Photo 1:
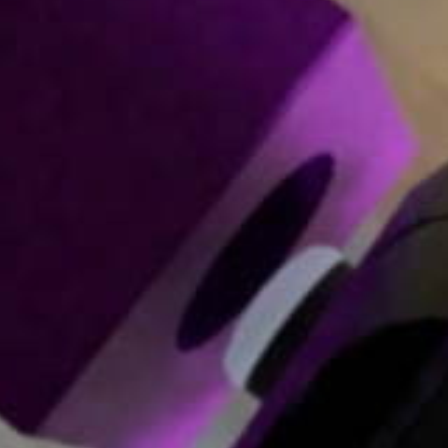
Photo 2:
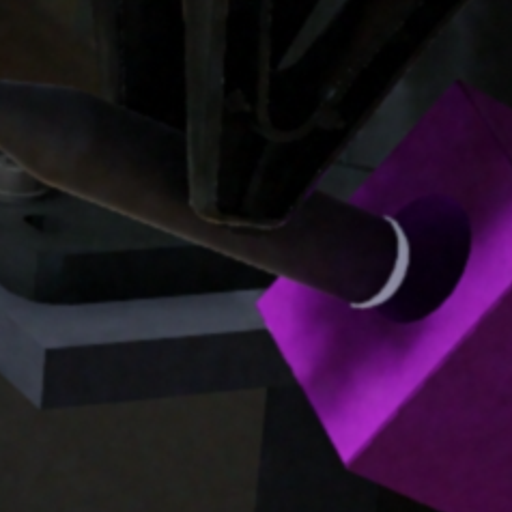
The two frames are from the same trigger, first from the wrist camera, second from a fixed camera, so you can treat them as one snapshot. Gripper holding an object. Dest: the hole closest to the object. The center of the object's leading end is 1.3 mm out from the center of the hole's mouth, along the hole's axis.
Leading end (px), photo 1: (260, 297)
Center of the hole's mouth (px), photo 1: (257, 252)
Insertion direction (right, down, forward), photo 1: [-0.80, -0.57, 0.20]
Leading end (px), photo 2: (384, 267)
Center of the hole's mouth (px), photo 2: (419, 258)
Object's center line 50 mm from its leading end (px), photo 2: (106, 154)
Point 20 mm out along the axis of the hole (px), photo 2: (319, 207)
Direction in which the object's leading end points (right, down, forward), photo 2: [0.70, 0.28, 0.66]
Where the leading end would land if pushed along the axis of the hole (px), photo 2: (390, 270)
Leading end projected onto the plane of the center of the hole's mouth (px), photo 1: (247, 287)

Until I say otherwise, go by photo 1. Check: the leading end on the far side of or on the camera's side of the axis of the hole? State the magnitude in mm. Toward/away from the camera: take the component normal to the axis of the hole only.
Far side, 4.6 mm

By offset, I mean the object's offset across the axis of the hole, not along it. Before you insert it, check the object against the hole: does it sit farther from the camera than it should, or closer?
Farther

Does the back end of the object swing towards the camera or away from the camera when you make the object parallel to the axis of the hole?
Towards

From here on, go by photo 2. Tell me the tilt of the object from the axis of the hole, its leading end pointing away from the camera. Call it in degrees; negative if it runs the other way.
-1

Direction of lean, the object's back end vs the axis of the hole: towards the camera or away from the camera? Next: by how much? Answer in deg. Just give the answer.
Away, 1 deg
